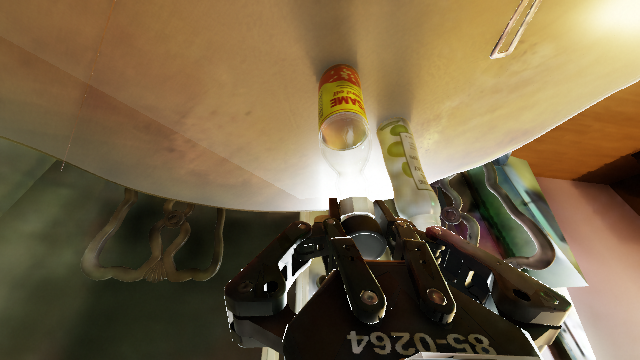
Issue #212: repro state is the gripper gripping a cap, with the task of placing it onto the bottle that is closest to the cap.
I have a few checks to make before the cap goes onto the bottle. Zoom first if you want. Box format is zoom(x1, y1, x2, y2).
zoom(300, 200, 400, 300)
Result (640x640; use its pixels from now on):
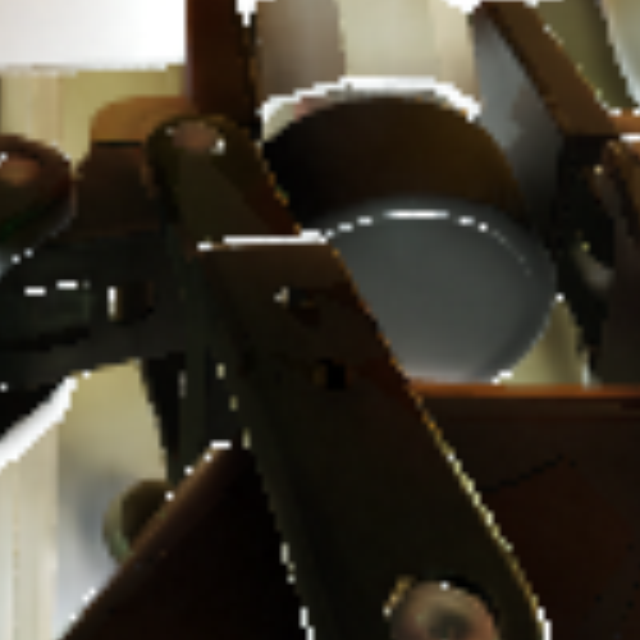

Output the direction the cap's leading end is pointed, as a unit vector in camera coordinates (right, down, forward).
[-0.01, -0.49, 0.87]

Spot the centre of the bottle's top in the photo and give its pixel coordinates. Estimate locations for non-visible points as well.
[362, 124]

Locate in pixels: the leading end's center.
[369, 203]

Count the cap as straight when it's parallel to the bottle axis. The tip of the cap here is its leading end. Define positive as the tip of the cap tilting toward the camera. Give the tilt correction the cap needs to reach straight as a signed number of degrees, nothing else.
27

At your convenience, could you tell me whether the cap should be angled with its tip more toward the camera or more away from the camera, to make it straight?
Toward

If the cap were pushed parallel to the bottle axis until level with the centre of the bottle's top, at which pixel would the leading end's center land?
[359, 125]

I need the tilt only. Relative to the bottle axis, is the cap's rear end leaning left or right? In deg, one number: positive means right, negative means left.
5

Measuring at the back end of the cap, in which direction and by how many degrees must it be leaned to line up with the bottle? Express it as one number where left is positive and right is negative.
+5°

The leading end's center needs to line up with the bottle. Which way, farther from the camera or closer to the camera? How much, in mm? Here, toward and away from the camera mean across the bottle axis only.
closer, 0.1 mm

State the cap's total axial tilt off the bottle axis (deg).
27°
